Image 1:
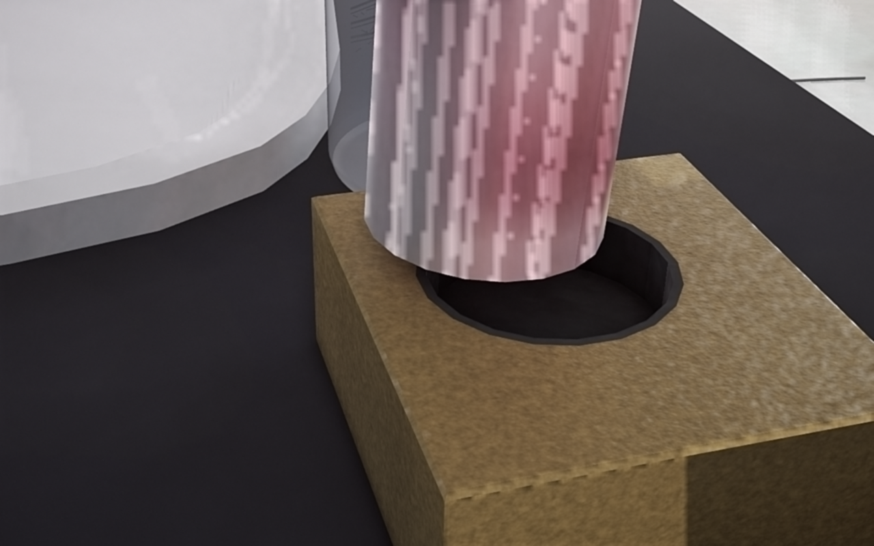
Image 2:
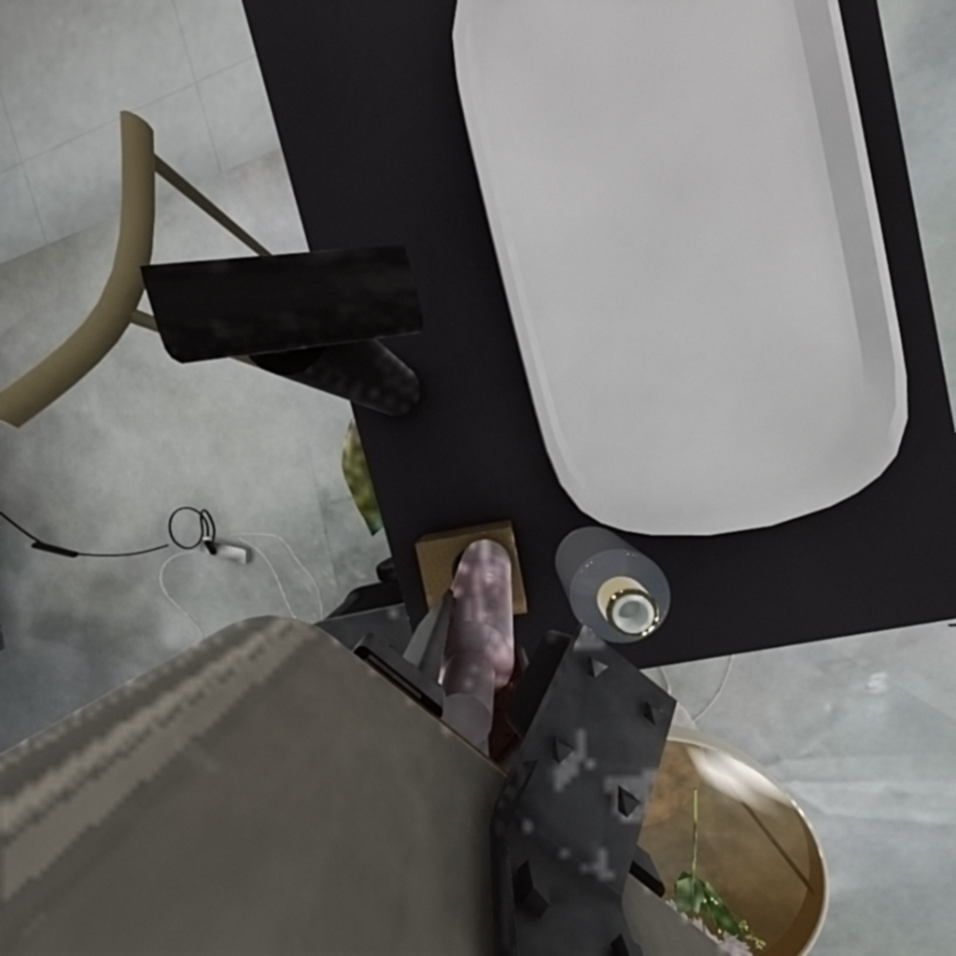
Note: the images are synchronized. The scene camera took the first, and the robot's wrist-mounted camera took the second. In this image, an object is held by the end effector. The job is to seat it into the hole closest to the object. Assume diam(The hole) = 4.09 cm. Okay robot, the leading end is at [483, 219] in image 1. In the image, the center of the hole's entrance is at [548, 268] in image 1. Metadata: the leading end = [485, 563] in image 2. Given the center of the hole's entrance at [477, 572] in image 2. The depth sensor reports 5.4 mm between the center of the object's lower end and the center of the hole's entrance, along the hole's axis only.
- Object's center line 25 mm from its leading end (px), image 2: [483, 576]
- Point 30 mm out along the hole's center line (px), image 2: [473, 587]
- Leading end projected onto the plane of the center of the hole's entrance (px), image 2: [486, 560]
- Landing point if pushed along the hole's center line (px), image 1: [482, 246]
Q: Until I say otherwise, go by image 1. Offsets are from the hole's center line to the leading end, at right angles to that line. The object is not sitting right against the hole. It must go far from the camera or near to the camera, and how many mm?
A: Near to the camera, by 6 mm.
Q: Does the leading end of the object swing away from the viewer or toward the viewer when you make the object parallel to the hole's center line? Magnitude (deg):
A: Away, 1°
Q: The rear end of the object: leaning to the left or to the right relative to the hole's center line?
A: Right
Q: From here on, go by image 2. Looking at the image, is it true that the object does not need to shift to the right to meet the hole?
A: Yes
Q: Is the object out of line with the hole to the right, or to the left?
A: right
